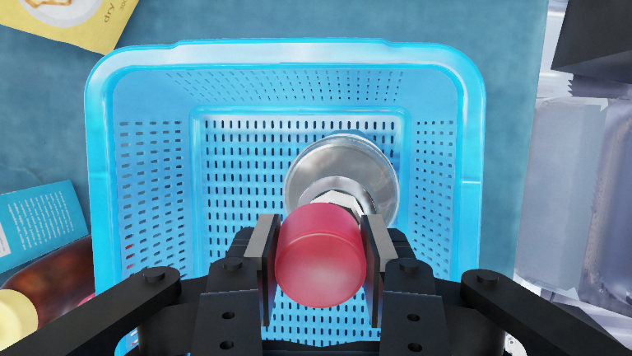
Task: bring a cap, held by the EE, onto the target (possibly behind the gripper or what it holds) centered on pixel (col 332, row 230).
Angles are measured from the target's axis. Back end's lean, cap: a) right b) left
a

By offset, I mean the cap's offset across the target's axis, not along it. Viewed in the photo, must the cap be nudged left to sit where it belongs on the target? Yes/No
No

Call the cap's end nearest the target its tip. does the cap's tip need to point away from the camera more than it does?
yes

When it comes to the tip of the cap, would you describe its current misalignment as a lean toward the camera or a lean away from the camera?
Toward

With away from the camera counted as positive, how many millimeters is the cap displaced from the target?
3.3 mm

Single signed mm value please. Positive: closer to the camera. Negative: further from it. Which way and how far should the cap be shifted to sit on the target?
3.3
